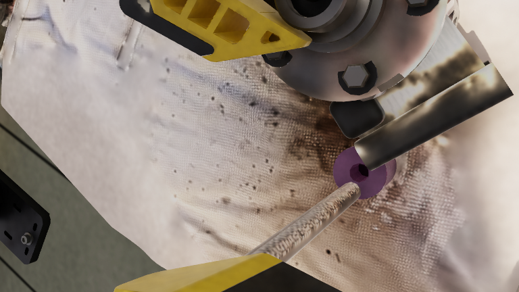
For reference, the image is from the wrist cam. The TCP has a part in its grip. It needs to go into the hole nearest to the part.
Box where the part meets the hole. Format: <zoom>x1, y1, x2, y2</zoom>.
<zoom>300, 130, 400, 230</zoom>
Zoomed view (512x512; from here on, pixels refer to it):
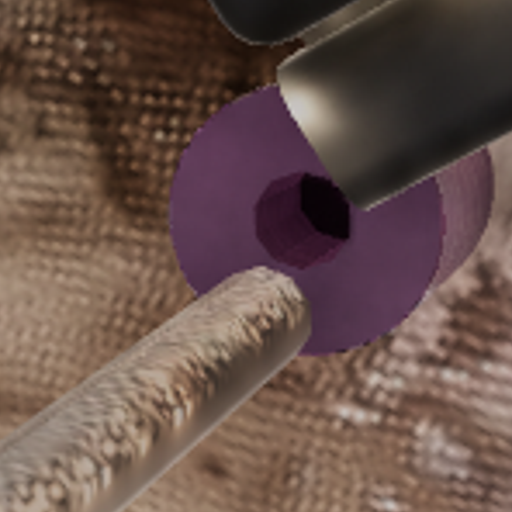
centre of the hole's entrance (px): [301, 220]
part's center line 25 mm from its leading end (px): [202, 364]
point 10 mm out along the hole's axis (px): [283, 231]
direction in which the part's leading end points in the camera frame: [0.47, -0.13, 0.87]
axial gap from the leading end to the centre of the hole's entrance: 25.4 mm
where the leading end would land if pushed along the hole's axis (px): [314, 278]
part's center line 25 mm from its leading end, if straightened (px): [210, 353]
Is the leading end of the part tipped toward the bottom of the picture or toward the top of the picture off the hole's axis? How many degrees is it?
3 degrees up
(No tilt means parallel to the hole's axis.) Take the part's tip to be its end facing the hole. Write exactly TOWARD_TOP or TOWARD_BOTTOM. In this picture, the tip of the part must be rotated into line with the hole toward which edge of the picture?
TOWARD_BOTTOM
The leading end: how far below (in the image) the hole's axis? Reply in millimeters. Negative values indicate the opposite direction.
+7.5
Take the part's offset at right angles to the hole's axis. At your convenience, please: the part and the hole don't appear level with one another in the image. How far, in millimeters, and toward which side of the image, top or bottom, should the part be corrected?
Toward the top, 7.5 mm
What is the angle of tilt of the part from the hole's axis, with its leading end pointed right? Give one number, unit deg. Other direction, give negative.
+2
